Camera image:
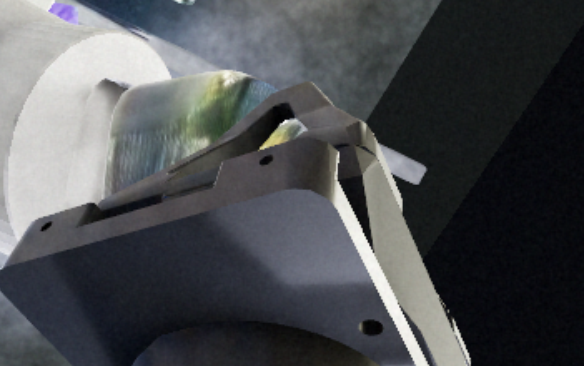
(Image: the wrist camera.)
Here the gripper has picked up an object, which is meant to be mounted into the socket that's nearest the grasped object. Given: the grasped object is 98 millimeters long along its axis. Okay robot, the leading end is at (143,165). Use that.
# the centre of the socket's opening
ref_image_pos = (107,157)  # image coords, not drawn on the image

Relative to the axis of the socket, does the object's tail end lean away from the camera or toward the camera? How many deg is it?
toward, 21 degrees
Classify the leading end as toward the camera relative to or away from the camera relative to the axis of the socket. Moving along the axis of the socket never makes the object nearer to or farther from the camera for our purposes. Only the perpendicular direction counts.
away
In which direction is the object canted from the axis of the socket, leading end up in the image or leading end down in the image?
down
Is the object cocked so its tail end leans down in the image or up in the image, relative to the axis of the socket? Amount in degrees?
up, 8 degrees
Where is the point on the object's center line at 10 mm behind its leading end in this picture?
(157,165)
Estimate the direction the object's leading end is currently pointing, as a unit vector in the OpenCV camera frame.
[-0.68, -0.02, 0.73]
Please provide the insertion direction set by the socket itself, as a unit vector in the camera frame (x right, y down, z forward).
[-0.86, -0.23, 0.45]
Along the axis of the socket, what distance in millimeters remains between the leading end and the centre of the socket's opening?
14.9 mm
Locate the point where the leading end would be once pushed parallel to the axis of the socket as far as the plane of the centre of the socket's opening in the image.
(115,157)
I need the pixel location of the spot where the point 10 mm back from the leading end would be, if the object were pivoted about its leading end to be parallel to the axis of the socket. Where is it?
(162,170)
